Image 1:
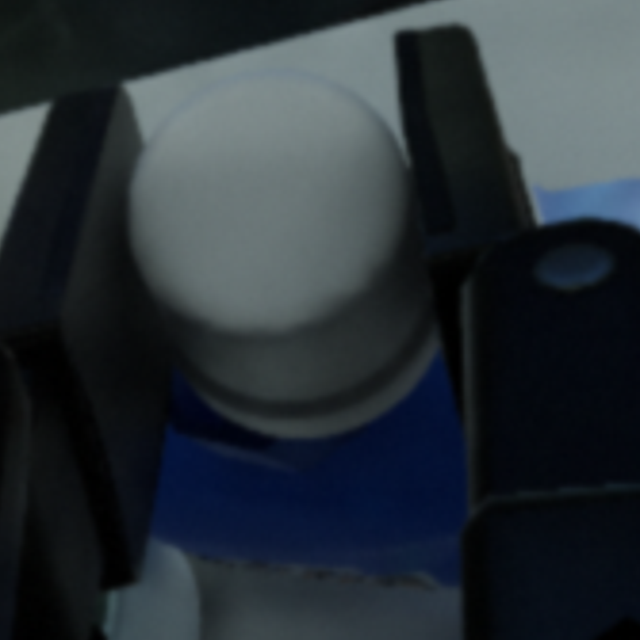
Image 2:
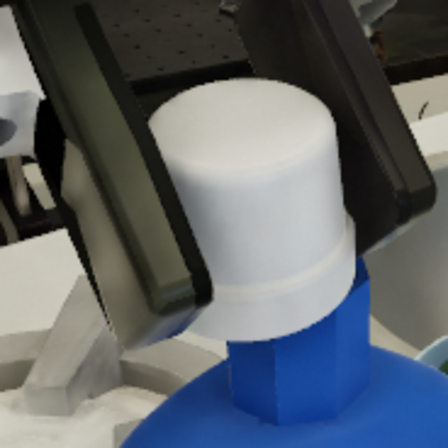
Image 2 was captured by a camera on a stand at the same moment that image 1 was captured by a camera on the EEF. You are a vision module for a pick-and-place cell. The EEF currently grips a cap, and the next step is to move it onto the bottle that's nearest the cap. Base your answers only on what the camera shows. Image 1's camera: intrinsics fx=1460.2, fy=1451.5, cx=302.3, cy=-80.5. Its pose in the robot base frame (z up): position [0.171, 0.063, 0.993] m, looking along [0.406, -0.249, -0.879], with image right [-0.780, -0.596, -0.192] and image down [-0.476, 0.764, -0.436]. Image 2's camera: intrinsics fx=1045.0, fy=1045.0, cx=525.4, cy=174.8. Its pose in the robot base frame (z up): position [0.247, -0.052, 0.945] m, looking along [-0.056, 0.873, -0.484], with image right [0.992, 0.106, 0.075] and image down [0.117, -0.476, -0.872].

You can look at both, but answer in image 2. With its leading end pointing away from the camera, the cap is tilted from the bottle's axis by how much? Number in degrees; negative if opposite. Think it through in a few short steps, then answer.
If it were straight, the cap would be seen about 56° from end-on
It's seen about 49° from end-on
Its tail end leans 56 - 49 = 7° toward the camera, so its leading end points away from the camera
So: +7

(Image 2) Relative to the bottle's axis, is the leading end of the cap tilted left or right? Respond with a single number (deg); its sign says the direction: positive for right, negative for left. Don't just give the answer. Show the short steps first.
Leading end at [255, 272]
20 mm back along its center line: [242, 143]
If it were straight, that would be at [246, 133]
The difference has a component of 4.5 px left
At about 8.78 px/mm, that's 4.5 / 8.78 = 0.5 mm
Its tail end leans asin(0.5 / 20) = 1° that way, so its leading end points right
So: +1

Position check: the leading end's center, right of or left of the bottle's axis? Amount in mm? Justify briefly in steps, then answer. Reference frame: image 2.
Leading end at [255, 272], bottle at [294, 270]
Gap along the axis ≈ 3.3 mm
Pushed straight on, it lands at [256, 293]
Its miss has a component of 39.0 px left
Scale that way ≈ 7.79 px/mm
Offset = 39.0 / 7.79 = 5.0 mm
So: 5.0 mm left

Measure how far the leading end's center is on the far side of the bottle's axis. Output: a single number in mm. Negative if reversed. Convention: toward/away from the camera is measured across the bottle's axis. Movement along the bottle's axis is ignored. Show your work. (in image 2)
Image 2: leading end at [255, 272], bottle at [294, 270]
Image 1: leading end at [305, 289], bottle at [243, 334]
Let g be the gap along the axis, d the offset away from image 2's camera, and s the offset to the right in image 2
s ≈ -5.0 mm
In image 2 it looks -0.1 mm out along the axis: 0.83 g + 0.56 d + 0.01 s = -0.1
In image 1 it looks -6.3 mm across the axis (down is positive): 0.94 d + 0.35 s = -6.3
Solving: g = 3.2 mm, d = -4.8 mm
So: -4.8
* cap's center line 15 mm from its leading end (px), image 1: [280, 230]
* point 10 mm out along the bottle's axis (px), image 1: [216, 312]
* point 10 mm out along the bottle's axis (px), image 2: [291, 206]
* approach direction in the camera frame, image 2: [-0.08, 0.87, 0.48]
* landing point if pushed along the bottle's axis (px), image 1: [312, 297]
